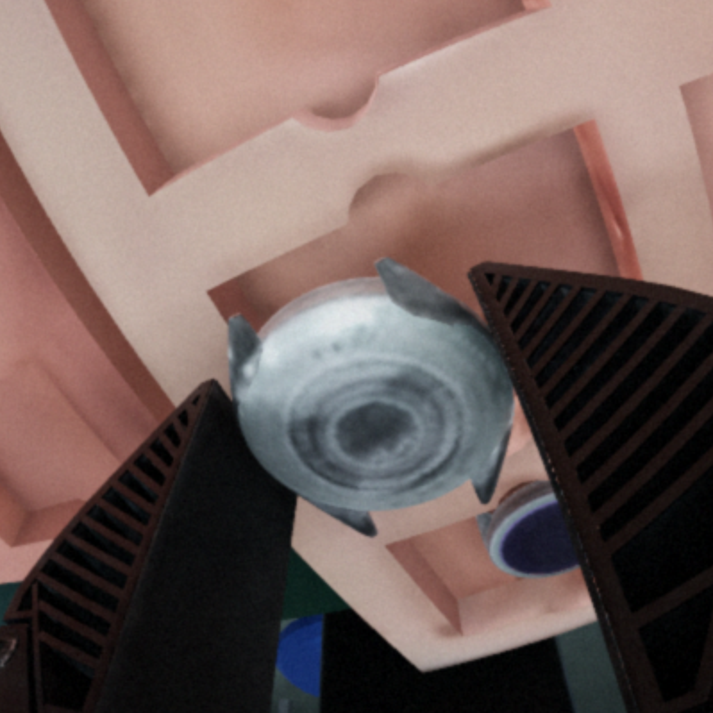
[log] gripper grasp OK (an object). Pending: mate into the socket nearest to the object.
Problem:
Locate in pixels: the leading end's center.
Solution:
[374, 391]
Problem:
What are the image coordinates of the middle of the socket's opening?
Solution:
[455, 334]
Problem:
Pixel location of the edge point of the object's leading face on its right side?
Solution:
[503, 368]
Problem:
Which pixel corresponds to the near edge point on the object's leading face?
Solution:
[348, 274]
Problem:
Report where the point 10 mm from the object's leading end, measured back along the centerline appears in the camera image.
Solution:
[376, 432]
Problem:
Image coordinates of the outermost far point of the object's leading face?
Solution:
[395, 479]
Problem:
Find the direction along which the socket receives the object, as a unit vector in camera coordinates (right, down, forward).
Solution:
[-0.03, -0.44, 0.90]
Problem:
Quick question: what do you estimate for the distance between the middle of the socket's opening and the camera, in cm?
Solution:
11.1 cm
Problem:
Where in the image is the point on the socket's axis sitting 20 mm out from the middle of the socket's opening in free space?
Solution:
[473, 393]
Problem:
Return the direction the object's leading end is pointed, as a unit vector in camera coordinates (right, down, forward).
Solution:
[-0.04, -0.47, 0.88]
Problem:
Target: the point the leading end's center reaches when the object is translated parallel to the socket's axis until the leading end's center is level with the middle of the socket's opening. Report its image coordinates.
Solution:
[372, 323]
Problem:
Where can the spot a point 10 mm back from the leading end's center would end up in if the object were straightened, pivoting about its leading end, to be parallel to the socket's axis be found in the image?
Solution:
[376, 430]
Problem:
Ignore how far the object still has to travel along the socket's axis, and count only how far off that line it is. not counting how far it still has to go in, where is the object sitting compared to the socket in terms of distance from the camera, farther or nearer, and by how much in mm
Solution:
nearer, 5.4 mm
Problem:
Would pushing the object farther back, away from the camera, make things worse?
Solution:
No
